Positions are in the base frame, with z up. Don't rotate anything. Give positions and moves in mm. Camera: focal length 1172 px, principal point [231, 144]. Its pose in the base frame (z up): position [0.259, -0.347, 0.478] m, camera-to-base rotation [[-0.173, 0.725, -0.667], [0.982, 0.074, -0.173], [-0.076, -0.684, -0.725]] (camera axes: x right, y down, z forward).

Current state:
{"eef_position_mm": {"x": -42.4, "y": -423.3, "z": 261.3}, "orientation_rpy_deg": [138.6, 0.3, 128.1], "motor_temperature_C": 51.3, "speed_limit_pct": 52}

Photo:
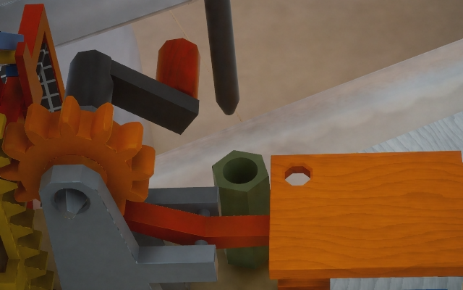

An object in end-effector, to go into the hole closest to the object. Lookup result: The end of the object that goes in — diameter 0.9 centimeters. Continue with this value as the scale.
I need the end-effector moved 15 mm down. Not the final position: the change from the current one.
{"x": 0.0, "y": 0.0, "z": -15.0}

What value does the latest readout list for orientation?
[138.6, 0.3, 128.1]
